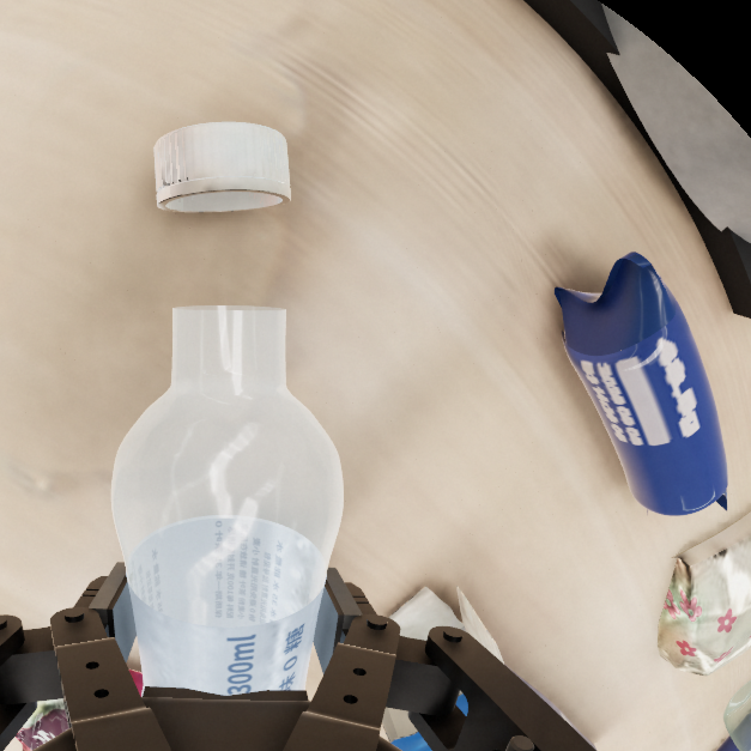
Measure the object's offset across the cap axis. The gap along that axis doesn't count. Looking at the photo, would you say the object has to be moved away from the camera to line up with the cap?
Yes

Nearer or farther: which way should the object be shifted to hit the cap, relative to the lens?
Farther

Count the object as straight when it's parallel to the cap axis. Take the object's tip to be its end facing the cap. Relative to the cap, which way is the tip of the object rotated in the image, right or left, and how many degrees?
Right, 3 degrees

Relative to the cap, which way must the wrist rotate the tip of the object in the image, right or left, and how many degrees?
Left, 3 degrees
